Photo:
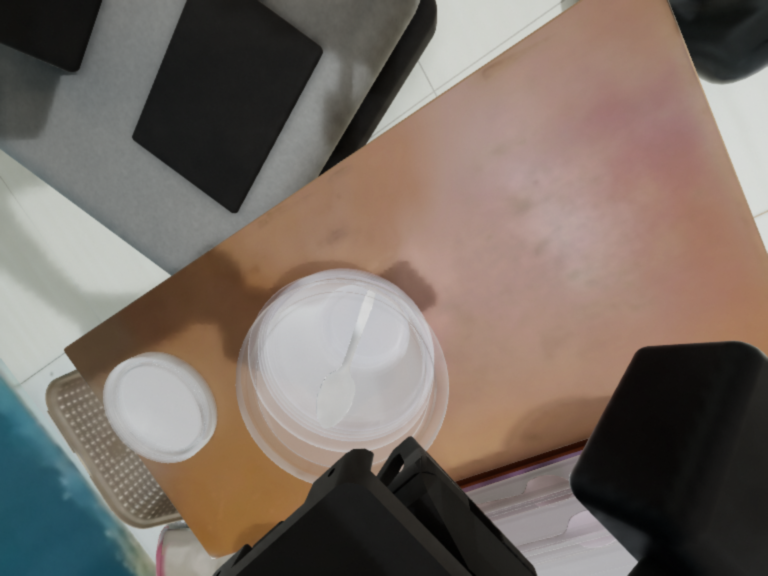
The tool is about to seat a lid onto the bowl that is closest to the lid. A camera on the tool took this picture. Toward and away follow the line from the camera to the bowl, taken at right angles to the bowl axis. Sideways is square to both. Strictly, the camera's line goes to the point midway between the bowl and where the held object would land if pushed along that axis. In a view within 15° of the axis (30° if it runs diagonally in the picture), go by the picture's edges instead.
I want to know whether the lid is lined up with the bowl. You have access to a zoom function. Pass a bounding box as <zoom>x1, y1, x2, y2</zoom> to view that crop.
<zoom>180, 190, 550, 560</zoom>
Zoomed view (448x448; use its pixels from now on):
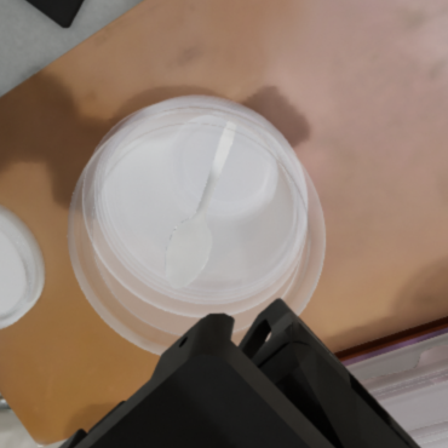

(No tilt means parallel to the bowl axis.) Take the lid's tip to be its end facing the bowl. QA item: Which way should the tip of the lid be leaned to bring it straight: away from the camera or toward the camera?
The tip should be leaned 9° toward the camera.

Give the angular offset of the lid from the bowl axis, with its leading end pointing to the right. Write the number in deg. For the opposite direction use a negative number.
-1

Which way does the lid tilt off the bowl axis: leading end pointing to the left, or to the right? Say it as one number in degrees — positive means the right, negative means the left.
-1

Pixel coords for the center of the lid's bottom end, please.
[196, 233]

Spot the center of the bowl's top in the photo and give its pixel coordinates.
[188, 217]

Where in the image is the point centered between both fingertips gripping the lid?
[278, 316]

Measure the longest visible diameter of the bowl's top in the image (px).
233 px

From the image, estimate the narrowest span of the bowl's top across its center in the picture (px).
206 px

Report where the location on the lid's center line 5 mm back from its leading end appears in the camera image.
[194, 237]

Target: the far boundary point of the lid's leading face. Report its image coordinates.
[135, 332]

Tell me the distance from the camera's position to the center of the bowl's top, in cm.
19.4 cm

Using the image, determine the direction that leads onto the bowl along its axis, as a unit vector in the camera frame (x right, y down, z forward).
[0.15, -0.20, 0.97]

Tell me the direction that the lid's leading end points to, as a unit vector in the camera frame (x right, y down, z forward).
[0.06, -0.08, 0.99]

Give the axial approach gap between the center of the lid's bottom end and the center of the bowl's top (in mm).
9.8 mm

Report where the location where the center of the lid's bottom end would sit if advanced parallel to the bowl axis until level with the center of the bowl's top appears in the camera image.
[202, 223]
